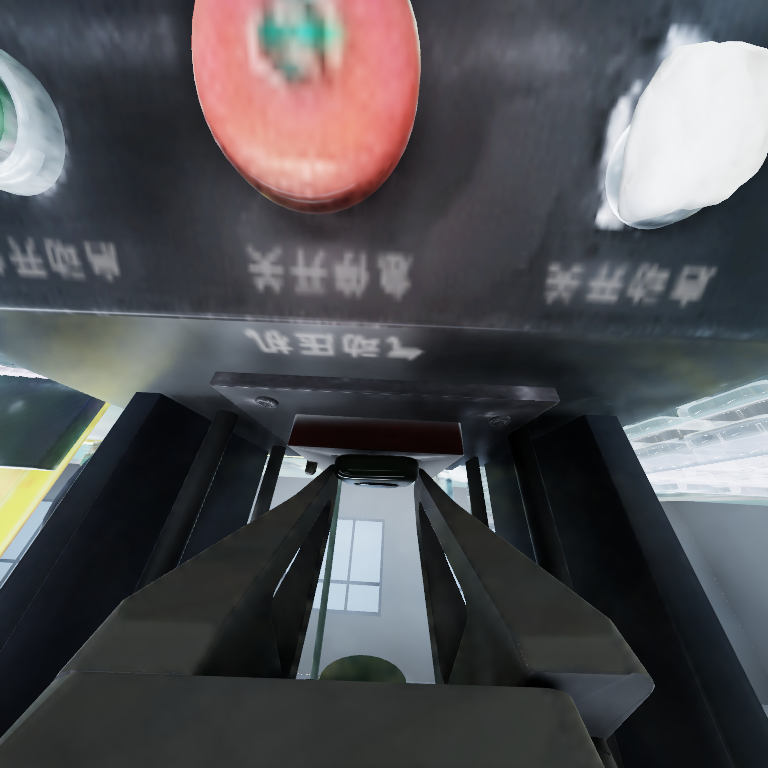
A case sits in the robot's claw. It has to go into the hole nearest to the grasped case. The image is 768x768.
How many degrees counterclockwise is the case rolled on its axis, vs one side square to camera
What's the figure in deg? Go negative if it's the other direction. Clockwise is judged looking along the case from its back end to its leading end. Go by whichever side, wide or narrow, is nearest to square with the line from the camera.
2
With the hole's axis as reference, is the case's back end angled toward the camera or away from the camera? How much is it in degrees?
away, 2°
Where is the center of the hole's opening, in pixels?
(376, 466)
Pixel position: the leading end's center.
(377, 462)
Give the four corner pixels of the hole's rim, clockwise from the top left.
(327, 453), (424, 459), (412, 475), (343, 471)
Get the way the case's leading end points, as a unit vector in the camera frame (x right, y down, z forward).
[0.03, -0.88, 0.48]
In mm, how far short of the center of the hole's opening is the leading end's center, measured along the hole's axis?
1.2 mm
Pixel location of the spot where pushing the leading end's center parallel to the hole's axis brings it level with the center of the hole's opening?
(377, 460)
